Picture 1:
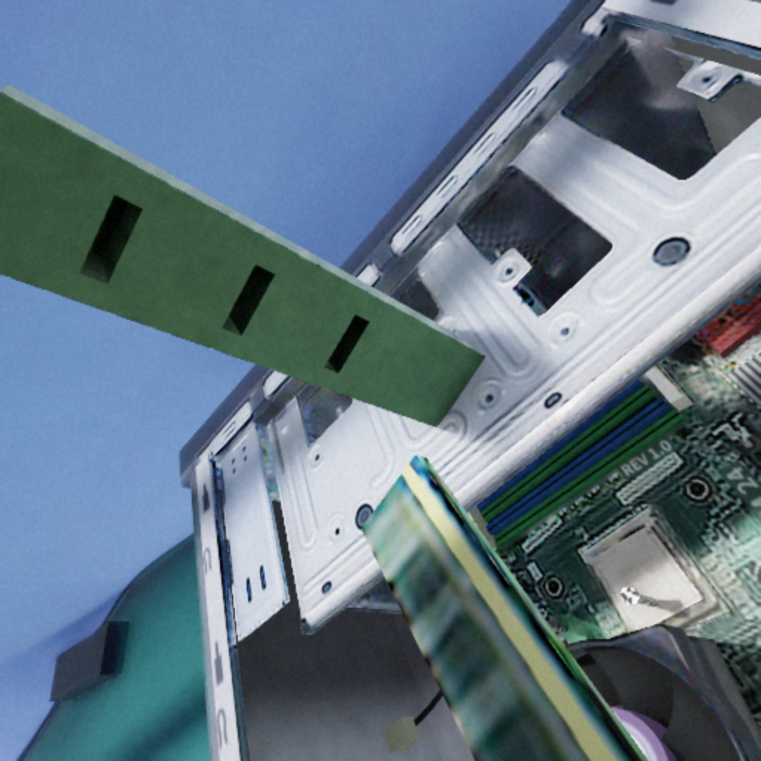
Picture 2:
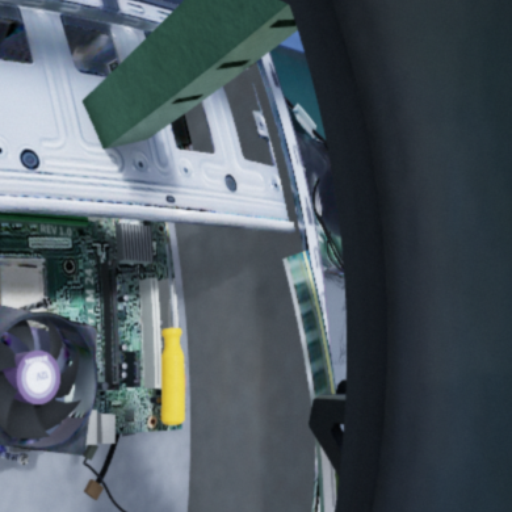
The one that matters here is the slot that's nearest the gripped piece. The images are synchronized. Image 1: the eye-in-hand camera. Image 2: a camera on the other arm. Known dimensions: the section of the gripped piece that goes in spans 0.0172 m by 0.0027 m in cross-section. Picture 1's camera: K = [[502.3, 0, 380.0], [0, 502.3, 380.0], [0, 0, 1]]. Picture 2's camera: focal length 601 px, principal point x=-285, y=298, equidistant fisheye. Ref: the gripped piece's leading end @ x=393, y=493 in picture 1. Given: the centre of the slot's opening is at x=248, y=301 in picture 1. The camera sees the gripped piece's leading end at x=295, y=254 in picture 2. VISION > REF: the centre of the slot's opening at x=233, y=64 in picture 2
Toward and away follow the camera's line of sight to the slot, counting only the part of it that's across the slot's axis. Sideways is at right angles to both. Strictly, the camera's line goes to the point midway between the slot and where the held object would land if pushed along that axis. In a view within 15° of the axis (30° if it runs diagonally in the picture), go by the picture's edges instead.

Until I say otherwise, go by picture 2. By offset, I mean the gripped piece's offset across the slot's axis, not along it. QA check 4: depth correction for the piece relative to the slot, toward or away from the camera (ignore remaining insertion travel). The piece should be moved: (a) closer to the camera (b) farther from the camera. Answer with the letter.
a
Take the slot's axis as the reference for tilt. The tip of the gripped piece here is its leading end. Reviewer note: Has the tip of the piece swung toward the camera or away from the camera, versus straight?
The tip has swung 4.5° away from the camera.
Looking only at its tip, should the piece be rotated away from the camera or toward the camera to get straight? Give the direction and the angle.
Toward the camera, 4.5°
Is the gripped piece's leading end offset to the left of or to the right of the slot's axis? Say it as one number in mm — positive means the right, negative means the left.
-4
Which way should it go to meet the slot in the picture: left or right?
Right
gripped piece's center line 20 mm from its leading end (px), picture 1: x=451, y=589
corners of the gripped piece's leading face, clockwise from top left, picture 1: x=415, y=454, x=426, y=457, x=371, y=529, x=360, y=527
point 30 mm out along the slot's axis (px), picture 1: x=281, y=345
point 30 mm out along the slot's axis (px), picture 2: x=262, y=129
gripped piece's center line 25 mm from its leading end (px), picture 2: x=309, y=313
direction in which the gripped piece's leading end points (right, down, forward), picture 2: [-0.18, -0.96, 0.19]
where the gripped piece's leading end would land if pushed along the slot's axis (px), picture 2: x=225, y=68
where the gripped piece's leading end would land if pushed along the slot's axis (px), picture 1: x=256, y=312
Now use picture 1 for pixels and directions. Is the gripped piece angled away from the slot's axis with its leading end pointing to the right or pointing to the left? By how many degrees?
4.3 degrees right
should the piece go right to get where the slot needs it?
no
